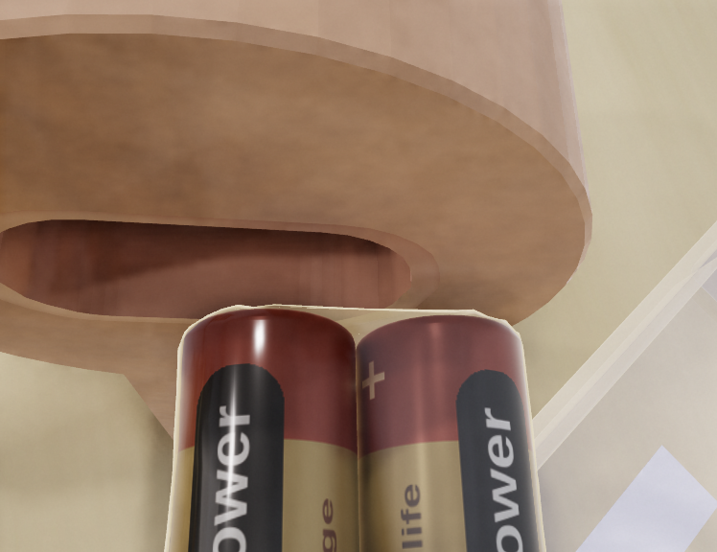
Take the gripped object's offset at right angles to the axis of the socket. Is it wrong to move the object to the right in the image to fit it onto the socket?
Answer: Yes
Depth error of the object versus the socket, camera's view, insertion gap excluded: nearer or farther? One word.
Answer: farther
